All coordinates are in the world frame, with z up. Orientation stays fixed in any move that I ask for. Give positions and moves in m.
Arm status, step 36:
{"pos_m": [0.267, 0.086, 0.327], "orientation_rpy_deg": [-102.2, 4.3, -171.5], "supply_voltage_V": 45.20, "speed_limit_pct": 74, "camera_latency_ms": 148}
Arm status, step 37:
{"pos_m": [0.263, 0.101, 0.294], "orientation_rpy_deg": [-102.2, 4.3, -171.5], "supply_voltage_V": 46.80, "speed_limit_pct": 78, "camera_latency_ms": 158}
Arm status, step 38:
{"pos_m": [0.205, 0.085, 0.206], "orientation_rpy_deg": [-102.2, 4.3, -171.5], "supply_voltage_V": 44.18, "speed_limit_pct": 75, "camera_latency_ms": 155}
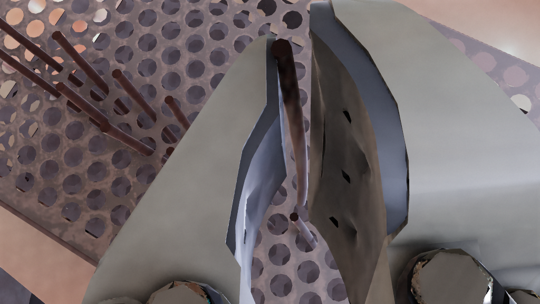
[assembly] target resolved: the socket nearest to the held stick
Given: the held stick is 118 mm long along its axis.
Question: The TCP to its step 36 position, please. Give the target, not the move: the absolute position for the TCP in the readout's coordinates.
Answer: [0.267, 0.086, 0.327]
